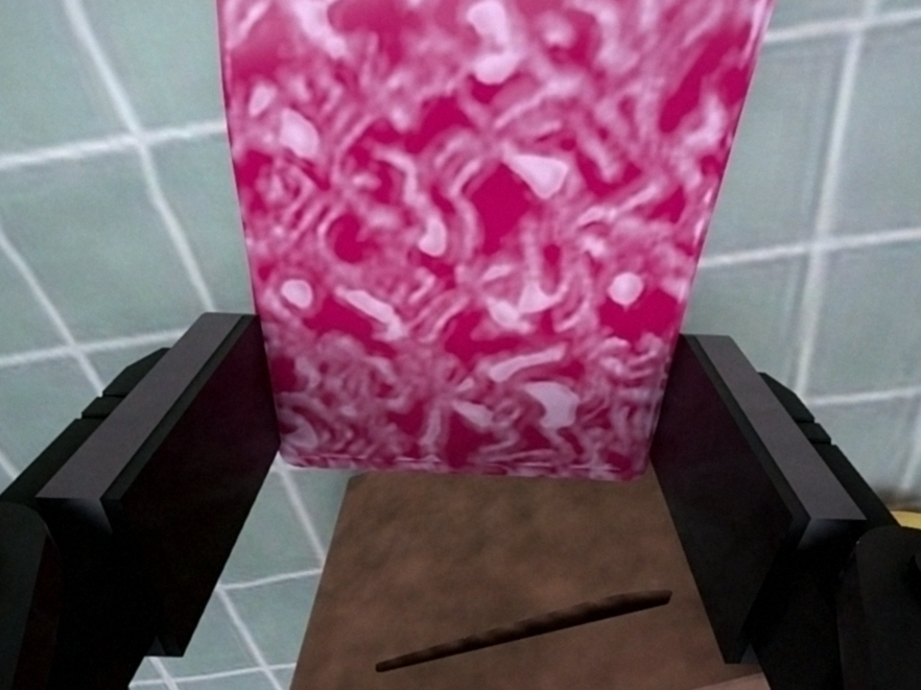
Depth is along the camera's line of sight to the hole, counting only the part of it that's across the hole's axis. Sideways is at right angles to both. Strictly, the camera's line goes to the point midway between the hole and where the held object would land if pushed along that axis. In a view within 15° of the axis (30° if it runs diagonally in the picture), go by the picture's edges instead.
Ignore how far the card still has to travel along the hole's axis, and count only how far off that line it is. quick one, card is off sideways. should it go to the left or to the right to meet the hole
to the left

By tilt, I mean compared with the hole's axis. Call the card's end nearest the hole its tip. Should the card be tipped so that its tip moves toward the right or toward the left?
Its tip should move toward the right.

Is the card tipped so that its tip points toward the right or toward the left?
Its tip points toward the left.

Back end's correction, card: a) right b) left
b
